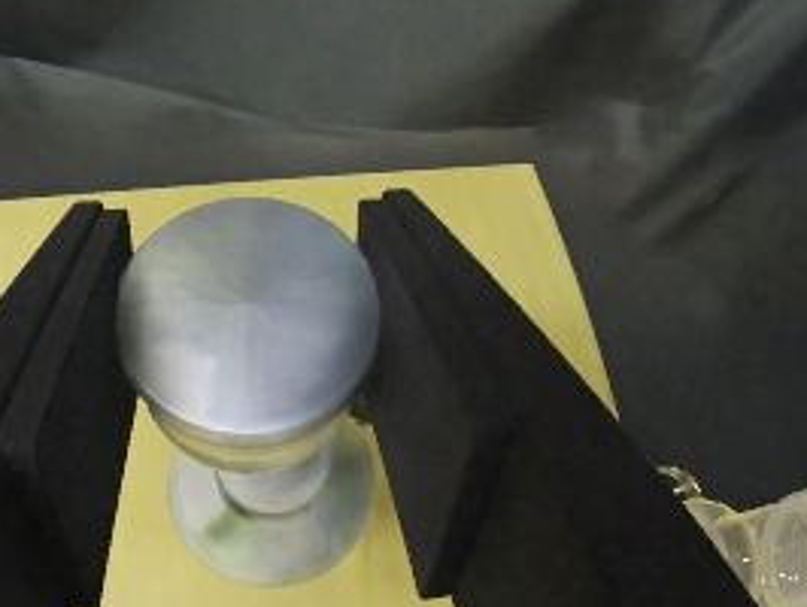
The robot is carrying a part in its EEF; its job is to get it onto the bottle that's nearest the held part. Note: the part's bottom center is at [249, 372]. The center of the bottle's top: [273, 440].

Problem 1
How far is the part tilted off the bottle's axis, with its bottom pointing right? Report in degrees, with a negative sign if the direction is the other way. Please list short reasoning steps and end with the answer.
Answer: Bottom at [249, 372]
20 mm back along its center line: [248, 312]
If it were straight, that would be at [243, 308]
The difference has a component of 4.6 px right
At about 9.37 px/mm, that's 4.6 / 9.37 = 0.5 mm
Its upper end leans asin(0.5 / 20) = 1° that way, so its bottom points left
Final answer: -1
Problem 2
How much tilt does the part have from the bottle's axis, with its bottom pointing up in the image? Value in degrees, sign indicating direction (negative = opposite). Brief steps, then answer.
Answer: Bottom at [249, 372]
20 mm back along its center line: [248, 312]
If it were straight, that would be at [243, 308]
The difference has a component of 3.4 px down in the image
At about 8.38 px/mm, that's 3.4 / 8.38 = 0.4 mm
Its upper end leans asin(0.4 / 20) = 1° that way, so its bottom points up in the image
Final answer: 1
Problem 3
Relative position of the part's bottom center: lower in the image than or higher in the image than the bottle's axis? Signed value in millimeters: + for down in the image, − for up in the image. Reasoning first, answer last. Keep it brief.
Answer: Bottom at [249, 372], bottle at [273, 440]
Gap along the axis ≈ 48.2 mm
Pushed straight on, it lands at [255, 449]
Its miss has a component of 8.4 px down in the image
Scale that way ≈ 4.49 px/mm
Offset = 8.4 / 4.49 = 1.9 mm
Final answer: 1.9
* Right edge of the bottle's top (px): [337, 437]
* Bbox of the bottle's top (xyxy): [210, 381, 336, 501]
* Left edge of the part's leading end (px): [144, 372]
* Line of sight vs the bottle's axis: 13°
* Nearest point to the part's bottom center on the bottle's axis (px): [277, 359]
